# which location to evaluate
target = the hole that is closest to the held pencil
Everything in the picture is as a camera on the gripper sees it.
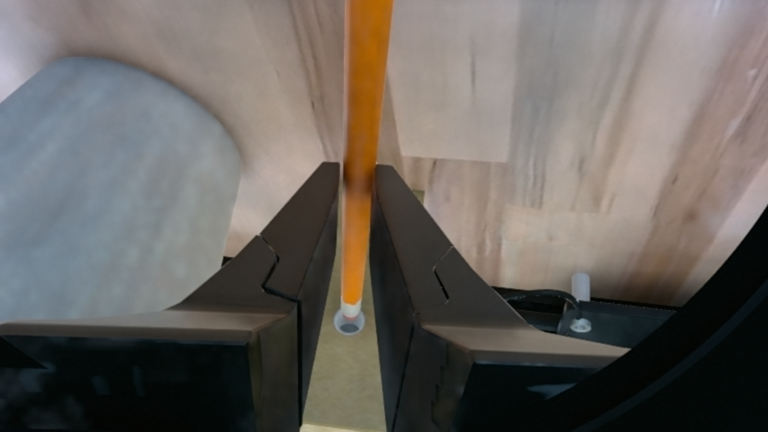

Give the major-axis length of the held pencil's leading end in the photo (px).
16
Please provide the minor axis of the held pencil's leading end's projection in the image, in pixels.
16
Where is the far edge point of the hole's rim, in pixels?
[350, 307]
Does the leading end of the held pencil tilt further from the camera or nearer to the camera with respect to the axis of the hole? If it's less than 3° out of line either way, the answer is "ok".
Further
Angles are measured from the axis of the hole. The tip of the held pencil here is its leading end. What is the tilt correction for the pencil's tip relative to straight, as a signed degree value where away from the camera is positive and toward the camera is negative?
-4.5°
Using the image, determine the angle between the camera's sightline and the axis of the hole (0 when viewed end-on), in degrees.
21.9
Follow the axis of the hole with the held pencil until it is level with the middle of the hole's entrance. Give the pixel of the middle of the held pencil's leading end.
[350, 315]
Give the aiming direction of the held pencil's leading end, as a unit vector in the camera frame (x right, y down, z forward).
[-0.07, 0.47, 0.88]
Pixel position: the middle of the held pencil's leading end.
[350, 313]
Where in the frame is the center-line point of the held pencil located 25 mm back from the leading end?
[351, 289]
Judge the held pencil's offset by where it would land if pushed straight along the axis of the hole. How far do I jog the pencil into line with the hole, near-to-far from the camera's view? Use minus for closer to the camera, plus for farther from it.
-1.7 mm
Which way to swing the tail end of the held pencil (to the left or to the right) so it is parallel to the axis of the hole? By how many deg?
0.2° left
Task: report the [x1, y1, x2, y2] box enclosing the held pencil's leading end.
[342, 305, 358, 321]
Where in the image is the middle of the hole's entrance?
[349, 320]
